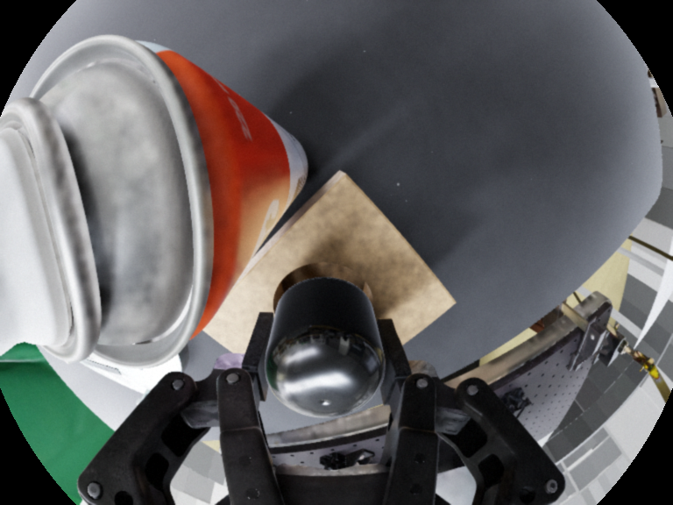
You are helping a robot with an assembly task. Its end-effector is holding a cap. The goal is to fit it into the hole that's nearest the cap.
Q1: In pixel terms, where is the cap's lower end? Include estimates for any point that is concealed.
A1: x=324, y=320
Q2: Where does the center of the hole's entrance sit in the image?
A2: x=323, y=308
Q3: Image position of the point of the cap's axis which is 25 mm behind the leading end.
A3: x=324, y=353
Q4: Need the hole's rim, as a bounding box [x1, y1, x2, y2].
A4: [273, 262, 373, 346]
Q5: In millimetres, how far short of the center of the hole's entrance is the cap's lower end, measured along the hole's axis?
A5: 5.3 mm
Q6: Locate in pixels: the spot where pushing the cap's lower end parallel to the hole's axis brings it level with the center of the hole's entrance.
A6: x=324, y=314
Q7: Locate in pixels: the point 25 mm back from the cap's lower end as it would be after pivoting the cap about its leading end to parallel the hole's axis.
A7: x=325, y=352
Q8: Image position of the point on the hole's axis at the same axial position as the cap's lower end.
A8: x=323, y=314
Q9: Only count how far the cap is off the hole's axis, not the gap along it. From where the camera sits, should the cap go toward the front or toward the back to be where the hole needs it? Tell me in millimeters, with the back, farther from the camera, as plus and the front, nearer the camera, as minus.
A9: -3.9 mm
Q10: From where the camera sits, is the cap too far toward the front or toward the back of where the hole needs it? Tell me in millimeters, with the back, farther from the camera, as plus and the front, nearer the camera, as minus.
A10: +3.9 mm
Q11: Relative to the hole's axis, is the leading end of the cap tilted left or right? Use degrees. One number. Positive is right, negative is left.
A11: 1
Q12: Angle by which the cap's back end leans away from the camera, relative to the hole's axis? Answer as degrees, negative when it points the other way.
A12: 1
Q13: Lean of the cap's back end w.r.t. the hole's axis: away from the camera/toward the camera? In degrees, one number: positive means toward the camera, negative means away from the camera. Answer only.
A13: -1
